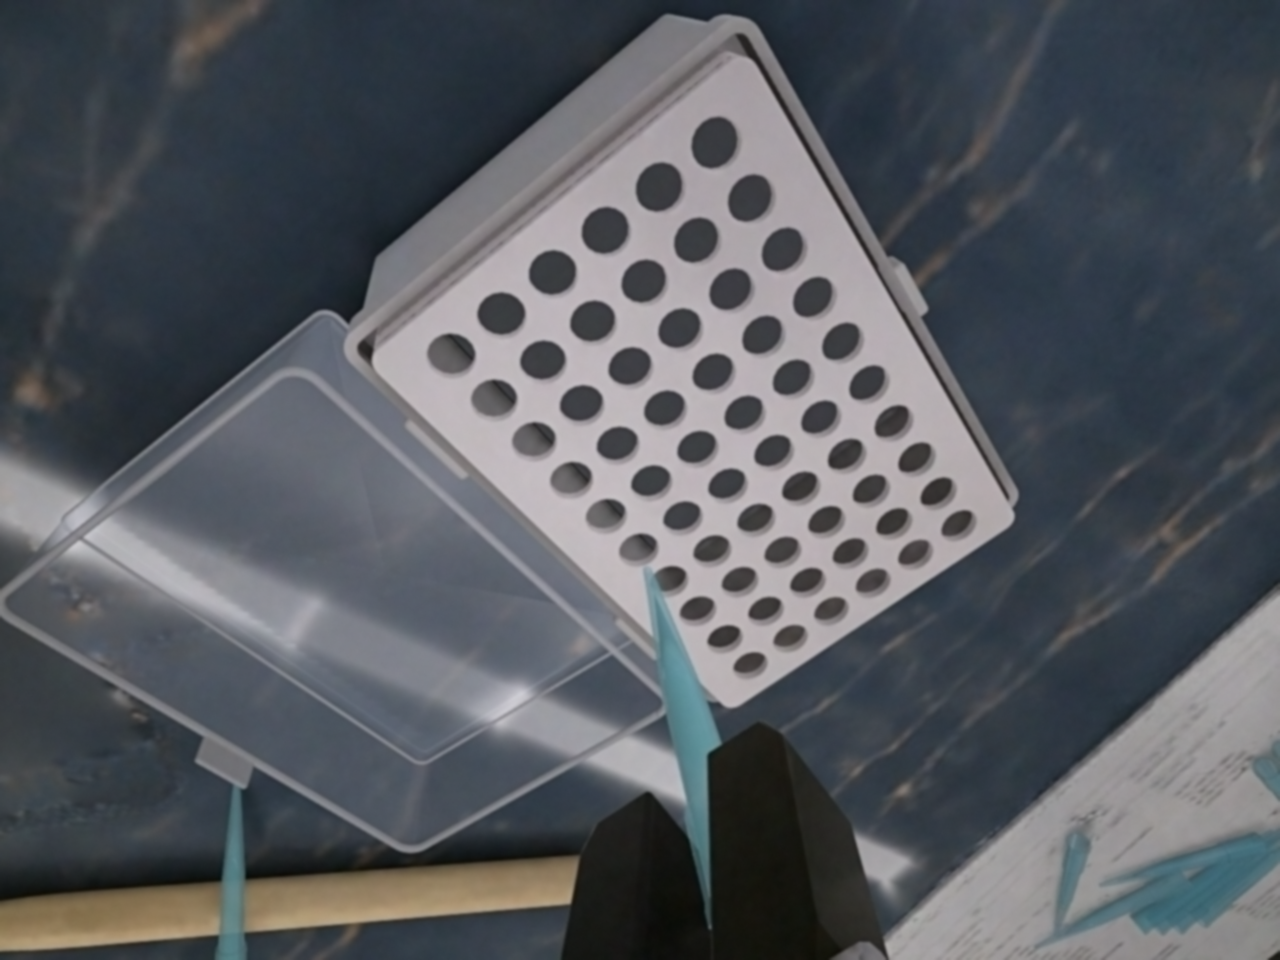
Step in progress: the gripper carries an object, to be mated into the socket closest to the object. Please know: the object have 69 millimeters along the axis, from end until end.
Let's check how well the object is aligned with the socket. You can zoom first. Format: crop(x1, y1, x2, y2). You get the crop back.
crop(510, 470, 760, 720)
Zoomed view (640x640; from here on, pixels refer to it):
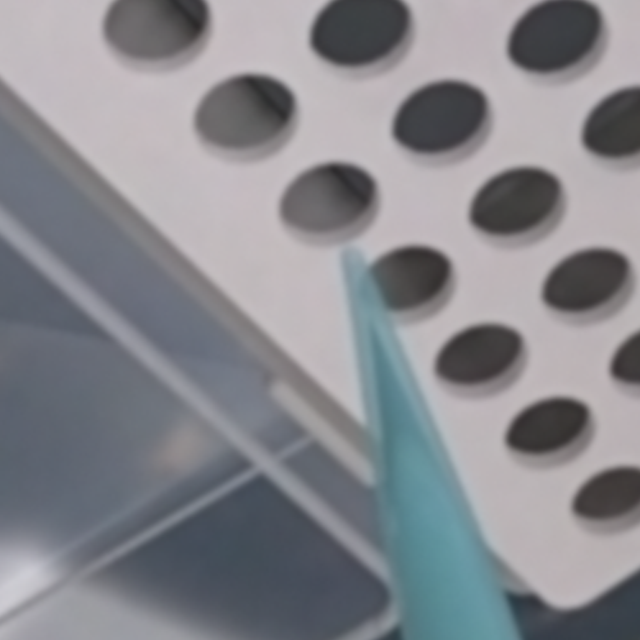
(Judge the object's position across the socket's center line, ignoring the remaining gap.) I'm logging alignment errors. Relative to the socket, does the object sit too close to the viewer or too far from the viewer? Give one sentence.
It sits too close to the viewer.
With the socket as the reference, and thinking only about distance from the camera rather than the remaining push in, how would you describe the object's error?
Closer to the camera than the target
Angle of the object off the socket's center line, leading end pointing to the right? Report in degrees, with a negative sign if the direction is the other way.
1.5
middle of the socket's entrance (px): [330, 206]
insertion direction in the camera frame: [-0.19, -0.50, 0.84]
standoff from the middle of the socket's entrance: 9 mm
